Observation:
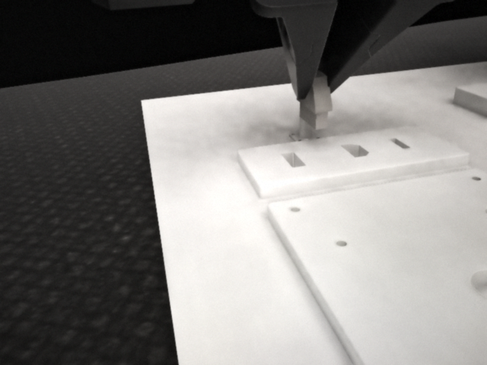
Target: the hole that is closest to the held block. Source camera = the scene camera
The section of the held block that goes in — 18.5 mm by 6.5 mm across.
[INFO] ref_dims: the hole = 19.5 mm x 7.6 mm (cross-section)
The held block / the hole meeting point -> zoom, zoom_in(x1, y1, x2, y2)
zoom_in(220, 30, 370, 180)
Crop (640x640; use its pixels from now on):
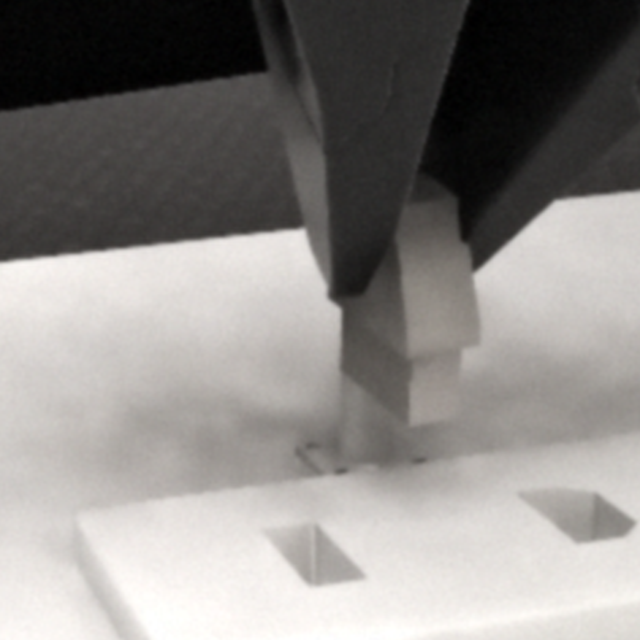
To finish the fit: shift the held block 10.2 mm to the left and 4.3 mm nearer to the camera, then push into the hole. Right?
No. Tilt the held block's back end 5 degrees further from the camera, pivoting on its leading end. Twist it 6 degrees clockwise, as seen from its back end. Then make that move, and guide it straight in.
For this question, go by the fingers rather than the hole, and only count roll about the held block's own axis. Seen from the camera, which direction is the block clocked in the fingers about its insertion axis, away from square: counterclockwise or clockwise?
counterclockwise
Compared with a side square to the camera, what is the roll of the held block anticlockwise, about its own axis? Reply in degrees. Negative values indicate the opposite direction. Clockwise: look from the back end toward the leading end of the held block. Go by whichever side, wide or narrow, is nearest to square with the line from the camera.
29
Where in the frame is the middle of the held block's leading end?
(396, 392)
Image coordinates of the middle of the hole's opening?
(312, 551)
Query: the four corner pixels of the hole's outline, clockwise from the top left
(259, 527), (314, 519), (368, 577), (310, 586)
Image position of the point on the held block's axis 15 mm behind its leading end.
(403, 277)
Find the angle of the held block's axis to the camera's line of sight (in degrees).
66
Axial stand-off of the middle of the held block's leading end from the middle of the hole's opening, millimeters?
19.6 mm
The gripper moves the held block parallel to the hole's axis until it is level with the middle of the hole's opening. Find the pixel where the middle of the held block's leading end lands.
(393, 538)
